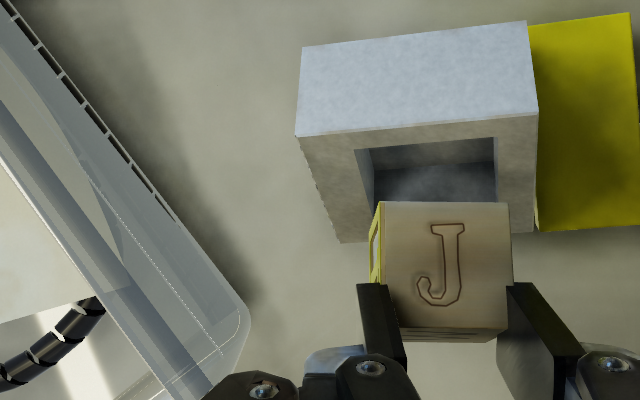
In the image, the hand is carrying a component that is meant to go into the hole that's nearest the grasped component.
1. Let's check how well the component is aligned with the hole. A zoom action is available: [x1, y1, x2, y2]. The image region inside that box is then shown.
[280, 80, 600, 400]
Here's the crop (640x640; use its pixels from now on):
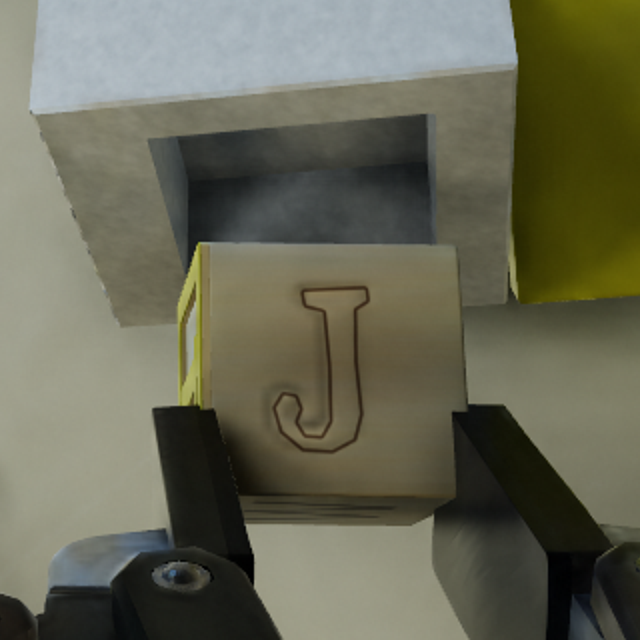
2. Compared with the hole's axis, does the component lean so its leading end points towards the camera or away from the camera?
Towards
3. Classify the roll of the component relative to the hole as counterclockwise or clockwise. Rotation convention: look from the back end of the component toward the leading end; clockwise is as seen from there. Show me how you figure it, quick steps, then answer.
Across its leading end, its midline runs from x=185, y=275 to x=429, y=278
Matched to the hole, that would run from x=187, y=283 to x=432, y=270
So it's rolled about 13° clockwise
So: Clockwise
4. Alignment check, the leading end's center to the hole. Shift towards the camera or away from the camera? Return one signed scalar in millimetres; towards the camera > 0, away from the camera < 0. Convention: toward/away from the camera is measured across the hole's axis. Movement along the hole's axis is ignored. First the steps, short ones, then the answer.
Leading end at x=307, y=276, hole at x=299, y=204
Gap along the axis ≈ 12.9 mm
Pushed straight in, it lands at x=304, y=191
Its miss has a component of 13.1 px towards the camera
Scale that way ≈ 4.26 px/mm
Offset = 13.1 / 4.26 = 3.1 mm
So: -3.1
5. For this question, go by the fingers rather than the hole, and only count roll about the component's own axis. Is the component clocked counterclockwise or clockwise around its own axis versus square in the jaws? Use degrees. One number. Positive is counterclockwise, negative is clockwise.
1
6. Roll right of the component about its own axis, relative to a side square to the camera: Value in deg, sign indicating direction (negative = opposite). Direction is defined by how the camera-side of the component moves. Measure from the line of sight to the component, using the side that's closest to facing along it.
9
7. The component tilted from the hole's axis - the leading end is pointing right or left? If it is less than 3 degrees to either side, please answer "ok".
ok
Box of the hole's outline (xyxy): [142, 112, 440, 280]
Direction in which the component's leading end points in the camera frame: [0.01, -0.95, 0.30]
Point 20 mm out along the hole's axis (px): x=304, y=338
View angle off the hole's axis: 56 degrees
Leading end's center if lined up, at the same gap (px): x=302, y=289
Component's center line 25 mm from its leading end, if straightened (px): x=314, y=462
